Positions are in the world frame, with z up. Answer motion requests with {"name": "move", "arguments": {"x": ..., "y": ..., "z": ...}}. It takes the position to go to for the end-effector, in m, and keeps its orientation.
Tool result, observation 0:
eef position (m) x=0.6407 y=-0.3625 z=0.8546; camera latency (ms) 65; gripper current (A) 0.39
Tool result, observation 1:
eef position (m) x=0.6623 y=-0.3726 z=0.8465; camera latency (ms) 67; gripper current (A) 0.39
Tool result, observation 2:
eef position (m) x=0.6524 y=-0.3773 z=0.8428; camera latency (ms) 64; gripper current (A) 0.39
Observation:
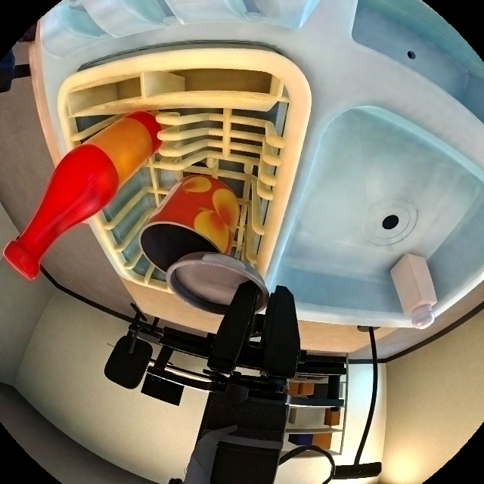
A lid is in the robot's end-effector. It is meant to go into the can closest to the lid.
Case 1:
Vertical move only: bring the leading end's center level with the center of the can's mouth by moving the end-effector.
{"name": "move", "arguments": {"x": 0.6524, "y": -0.3773, "z": 0.8328}}

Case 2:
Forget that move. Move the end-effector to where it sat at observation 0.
{"name": "move", "arguments": {"x": 0.6407, "y": -0.3625, "z": 0.8546}}

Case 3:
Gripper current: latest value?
0.39 A

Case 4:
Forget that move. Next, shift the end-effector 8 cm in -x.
{"name": "move", "arguments": {"x": 0.5724, "y": -0.3773, "z": 0.8428}}
